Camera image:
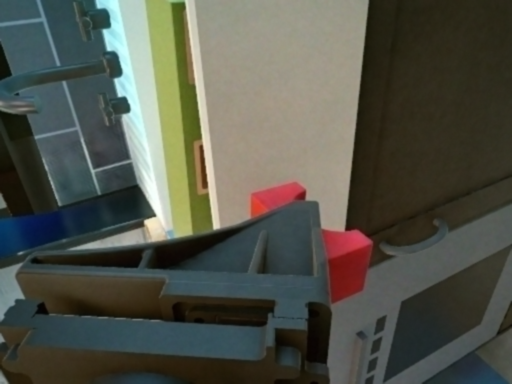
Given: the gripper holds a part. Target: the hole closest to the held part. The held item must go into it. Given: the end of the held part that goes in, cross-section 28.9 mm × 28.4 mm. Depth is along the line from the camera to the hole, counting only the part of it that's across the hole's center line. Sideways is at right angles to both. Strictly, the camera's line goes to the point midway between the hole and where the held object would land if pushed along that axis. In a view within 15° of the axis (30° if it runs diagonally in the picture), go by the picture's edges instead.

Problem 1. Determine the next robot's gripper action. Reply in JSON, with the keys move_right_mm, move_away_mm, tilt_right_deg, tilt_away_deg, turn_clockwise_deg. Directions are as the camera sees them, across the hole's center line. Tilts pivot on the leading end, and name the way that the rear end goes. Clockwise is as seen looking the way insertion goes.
{"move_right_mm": -1.2, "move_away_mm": -6.7, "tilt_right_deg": 0, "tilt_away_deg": 0, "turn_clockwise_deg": -1}
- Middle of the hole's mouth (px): (223, 162)
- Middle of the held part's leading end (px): (272, 209)
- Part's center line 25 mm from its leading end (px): (297, 234)
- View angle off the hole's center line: 35.2 degrees
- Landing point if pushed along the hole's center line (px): (230, 167)
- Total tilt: 0.4 degrees
